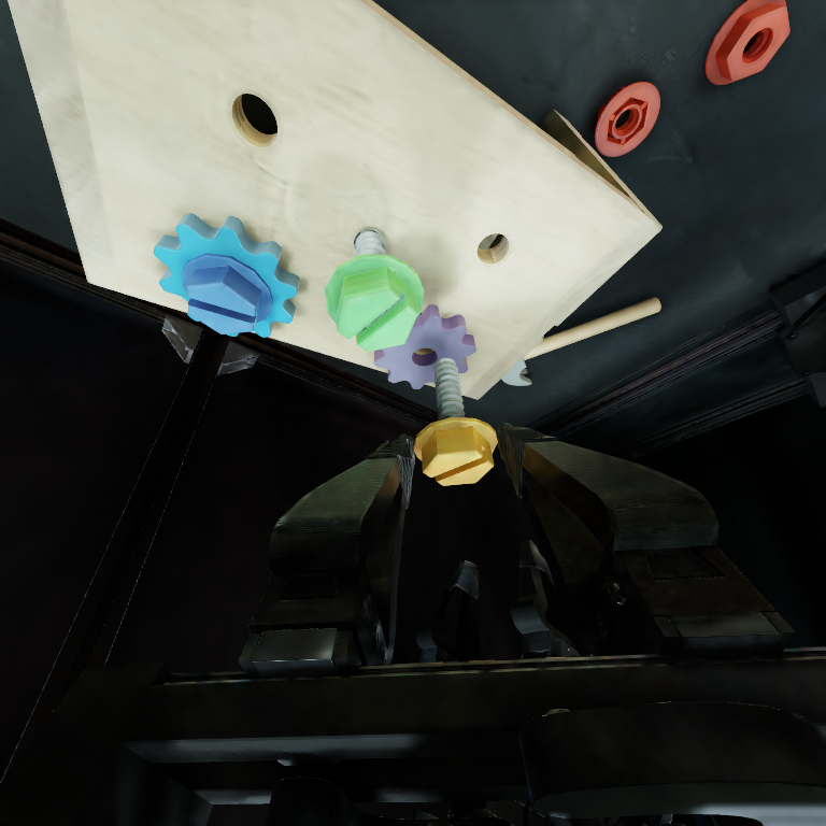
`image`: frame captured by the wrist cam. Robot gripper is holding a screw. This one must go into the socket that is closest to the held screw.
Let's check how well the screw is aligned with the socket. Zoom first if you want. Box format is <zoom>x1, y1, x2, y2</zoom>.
<zoom>380, 280, 530, 430</zoom>
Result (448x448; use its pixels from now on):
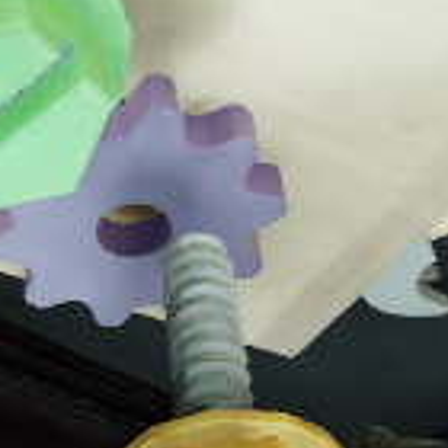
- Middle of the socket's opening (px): (133, 231)
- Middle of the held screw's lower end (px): (193, 255)
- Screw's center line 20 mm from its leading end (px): (204, 342)
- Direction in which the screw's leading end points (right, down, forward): [-0.02, -0.76, 0.65]
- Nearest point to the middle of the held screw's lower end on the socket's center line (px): (137, 277)
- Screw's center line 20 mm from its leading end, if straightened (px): (206, 350)
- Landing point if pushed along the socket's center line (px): (187, 210)
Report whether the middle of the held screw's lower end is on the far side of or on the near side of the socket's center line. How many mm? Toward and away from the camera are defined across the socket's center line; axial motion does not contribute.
3.7 mm to the near side
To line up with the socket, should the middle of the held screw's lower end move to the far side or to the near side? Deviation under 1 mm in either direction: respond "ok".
Far side
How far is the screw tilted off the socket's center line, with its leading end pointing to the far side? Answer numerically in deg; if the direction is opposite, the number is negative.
6
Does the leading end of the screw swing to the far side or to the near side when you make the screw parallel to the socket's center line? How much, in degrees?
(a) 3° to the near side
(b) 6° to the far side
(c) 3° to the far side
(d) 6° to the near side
d
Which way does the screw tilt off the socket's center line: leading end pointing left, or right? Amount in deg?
1° right
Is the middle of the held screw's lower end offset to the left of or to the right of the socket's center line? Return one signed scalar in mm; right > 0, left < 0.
9.8
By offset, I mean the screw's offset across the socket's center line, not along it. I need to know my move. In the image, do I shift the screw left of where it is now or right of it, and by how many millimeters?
Left of it, 9.8 mm
